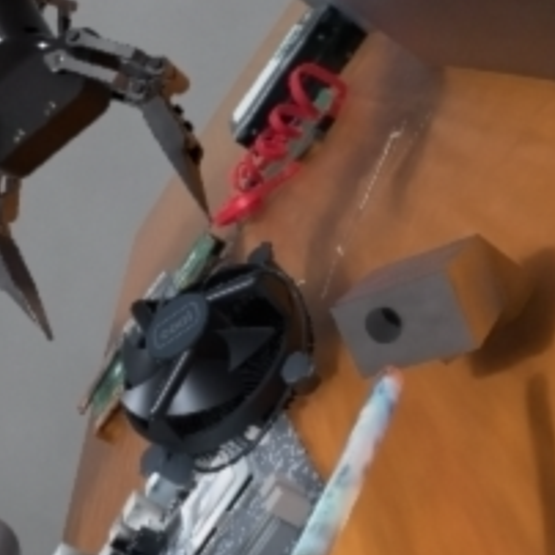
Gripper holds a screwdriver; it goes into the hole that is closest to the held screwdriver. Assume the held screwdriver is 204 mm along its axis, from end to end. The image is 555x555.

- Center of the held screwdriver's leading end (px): [391, 375]
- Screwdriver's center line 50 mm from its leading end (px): [343, 524]
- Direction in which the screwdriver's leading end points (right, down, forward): [0.32, -0.60, 0.73]
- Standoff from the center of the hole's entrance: 18.6 mm
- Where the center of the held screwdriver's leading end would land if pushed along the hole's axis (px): [415, 345]
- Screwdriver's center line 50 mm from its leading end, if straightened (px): [302, 484]
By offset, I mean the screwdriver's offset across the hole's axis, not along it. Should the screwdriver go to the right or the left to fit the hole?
It should go to the left.
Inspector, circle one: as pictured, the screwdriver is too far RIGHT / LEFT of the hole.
Right
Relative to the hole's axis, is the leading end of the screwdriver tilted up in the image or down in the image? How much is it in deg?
Up, 8°
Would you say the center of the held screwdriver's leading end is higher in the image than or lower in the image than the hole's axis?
Lower
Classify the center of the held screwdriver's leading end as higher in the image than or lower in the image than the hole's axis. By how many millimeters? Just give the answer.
Lower, 3.5 mm
